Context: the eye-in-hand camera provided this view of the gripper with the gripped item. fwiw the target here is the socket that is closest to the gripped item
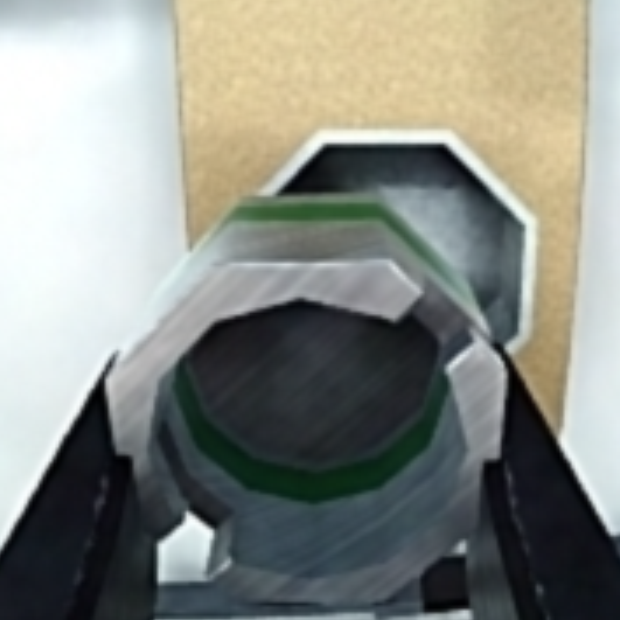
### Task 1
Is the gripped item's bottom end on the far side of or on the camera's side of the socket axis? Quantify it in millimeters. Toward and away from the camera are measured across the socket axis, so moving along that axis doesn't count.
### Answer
far side, 3 mm

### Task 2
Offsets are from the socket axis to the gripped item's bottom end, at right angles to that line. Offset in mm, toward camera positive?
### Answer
-3 mm

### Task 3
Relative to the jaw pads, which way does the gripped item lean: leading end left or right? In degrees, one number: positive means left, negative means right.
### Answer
0
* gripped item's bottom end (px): (313, 342)
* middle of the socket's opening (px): (385, 281)
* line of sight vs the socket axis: 18°
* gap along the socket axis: 18 mm
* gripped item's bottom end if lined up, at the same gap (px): (390, 323)
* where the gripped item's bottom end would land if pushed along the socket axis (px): (317, 298)
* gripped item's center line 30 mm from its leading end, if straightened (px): (303, 451)
